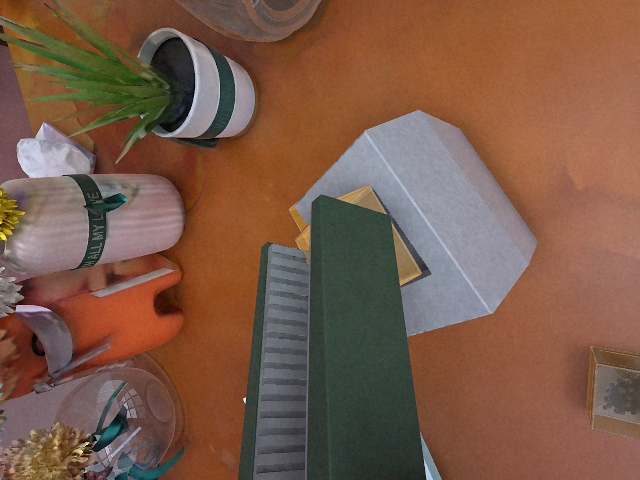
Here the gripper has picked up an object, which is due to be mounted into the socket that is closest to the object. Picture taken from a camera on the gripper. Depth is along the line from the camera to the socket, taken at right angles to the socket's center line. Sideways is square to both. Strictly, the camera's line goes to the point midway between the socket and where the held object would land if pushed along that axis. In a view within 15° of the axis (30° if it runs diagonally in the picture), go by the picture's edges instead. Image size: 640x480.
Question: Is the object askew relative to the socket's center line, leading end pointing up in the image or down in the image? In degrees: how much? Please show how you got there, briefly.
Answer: Leading end at [368, 247]
10 mm back along its center line: [347, 256]
If it were straight, that would be at [349, 260]
The difference has a component of 5.1 px up in the image
At about 3.19 px/mm, that's 5.1 / 3.19 = 1.6 mm
Its back end leans asin(1.6 / 10) = 9° that way, so its leading end points down in the image
Answer: Down, 9 deg
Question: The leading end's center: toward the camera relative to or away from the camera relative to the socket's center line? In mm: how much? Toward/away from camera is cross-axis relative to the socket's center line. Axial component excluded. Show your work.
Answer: Leading end at [368, 247], socket at [371, 248]
Gap along the axis ≈ 3.5 mm
Pushed straight in, it lands at [374, 243]
Its miss has a component of 5.1 px toward the camera
Scale that way ≈ 2.07 px/mm
Offset = 5.1 / 2.07 = 2.5 mm
Answer: Toward, 2.5 mm
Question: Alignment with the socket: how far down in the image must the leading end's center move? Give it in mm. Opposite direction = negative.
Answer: 0.9
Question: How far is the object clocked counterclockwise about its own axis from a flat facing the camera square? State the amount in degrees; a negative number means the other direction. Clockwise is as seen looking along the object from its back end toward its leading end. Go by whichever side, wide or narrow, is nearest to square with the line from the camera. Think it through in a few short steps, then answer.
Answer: Across its leading end, its midline runs from [345, 207] to [392, 289]
Square to the camera, that would run from [349, 203] to [387, 291]
So it's rolled about 9° counterclockwise
Answer: 9
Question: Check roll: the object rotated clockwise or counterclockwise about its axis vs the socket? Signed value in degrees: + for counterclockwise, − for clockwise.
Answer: 3
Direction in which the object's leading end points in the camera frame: [0.75, -0.27, 0.60]
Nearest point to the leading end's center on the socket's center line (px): [365, 252]
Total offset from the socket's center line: 2.6 mm
